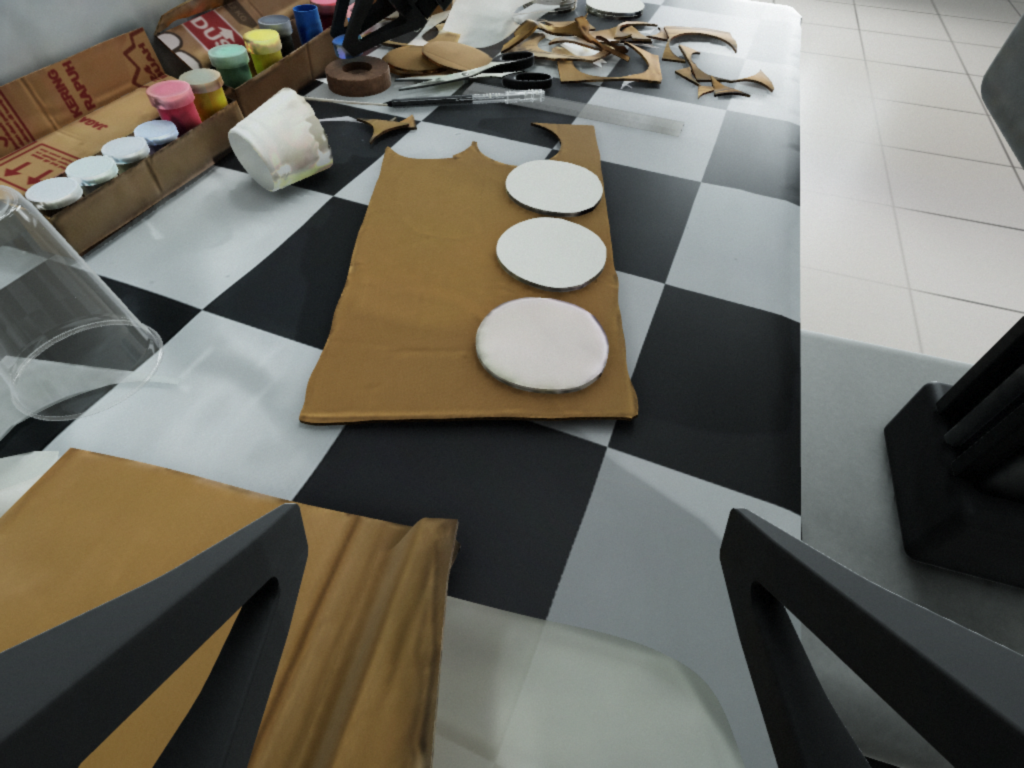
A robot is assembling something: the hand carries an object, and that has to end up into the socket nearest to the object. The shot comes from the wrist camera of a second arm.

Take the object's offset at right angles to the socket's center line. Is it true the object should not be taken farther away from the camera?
Yes
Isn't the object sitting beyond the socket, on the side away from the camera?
Yes
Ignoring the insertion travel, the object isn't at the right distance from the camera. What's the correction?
Bring it closer to the camera.
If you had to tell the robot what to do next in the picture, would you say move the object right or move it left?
I'd say move it right.
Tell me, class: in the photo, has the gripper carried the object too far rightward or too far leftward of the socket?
It has carried it too far leftward.
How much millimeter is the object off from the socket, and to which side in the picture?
4 mm to the left
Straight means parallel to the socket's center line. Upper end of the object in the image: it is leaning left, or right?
left
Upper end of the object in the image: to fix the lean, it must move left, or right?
right
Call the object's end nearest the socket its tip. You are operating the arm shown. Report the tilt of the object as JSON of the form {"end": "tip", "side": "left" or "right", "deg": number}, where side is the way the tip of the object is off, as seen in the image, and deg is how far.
{"end": "tip", "side": "right", "deg": 6}
